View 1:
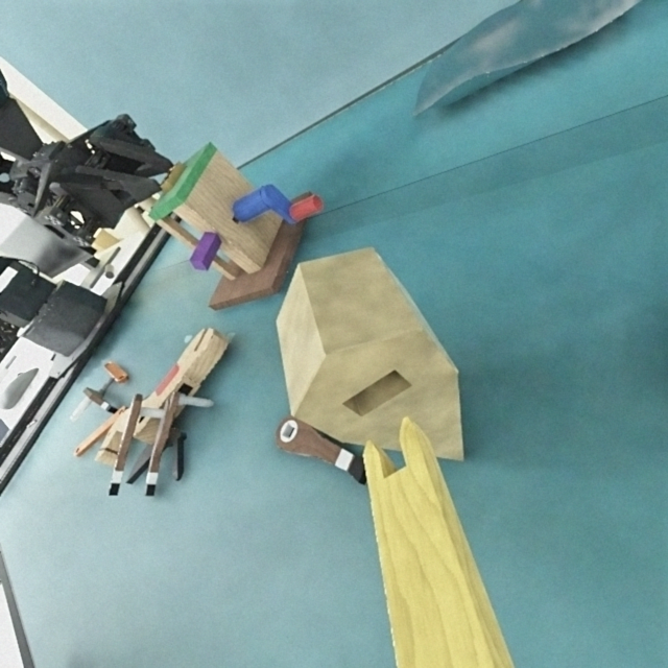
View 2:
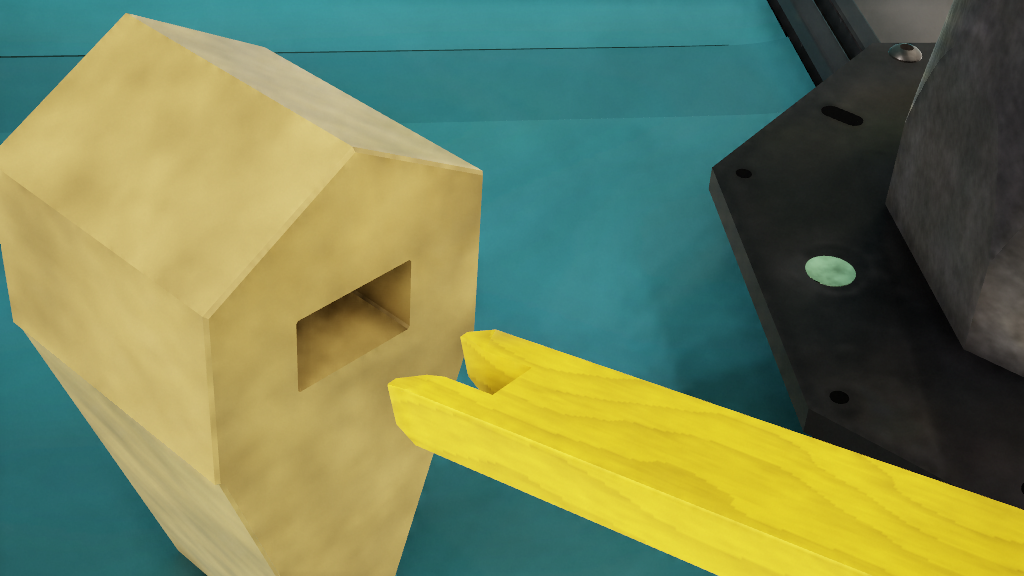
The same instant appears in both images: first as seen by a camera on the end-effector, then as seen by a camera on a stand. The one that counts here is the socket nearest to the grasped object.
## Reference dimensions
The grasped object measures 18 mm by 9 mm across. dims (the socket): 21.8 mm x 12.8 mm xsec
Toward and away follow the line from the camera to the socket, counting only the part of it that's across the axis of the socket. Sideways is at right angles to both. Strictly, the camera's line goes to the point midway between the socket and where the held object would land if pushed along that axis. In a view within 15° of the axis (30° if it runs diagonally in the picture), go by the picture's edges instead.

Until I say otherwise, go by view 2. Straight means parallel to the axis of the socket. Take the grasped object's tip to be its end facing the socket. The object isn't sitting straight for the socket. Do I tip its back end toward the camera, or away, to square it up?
Away
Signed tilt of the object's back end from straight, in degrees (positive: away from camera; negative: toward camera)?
-12°
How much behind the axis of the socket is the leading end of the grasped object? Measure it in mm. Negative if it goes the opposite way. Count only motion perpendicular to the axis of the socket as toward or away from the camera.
-0.1
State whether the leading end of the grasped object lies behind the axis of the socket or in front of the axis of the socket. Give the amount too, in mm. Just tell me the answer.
0.1 mm in front
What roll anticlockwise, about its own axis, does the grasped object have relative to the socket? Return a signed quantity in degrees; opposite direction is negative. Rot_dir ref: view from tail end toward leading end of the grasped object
2
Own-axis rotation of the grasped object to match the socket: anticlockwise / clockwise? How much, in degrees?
2 degrees clockwise
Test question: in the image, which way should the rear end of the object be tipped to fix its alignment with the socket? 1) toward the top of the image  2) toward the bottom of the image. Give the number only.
2
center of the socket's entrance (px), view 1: (377, 394)
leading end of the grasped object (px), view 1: (392, 434)
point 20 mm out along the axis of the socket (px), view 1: (397, 446)
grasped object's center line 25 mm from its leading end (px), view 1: (412, 510)
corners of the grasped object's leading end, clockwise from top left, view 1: (364, 441), (407, 414), (421, 427), (378, 452)
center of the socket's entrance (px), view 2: (355, 325)
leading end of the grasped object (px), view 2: (431, 377)
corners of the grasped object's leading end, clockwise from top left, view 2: (383, 382), (468, 327), (477, 372), (394, 428)
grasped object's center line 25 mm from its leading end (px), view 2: (565, 428)
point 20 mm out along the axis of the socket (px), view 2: (454, 392)
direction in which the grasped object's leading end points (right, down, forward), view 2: [-0.72, -0.22, 0.66]
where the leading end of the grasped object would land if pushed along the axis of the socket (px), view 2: (355, 325)
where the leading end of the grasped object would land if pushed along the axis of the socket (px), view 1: (377, 394)
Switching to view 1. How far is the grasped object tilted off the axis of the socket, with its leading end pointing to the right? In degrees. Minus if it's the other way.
5
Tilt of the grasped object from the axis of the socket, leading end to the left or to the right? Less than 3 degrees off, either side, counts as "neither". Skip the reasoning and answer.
right
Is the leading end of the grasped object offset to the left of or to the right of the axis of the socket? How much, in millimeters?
0.1 mm left
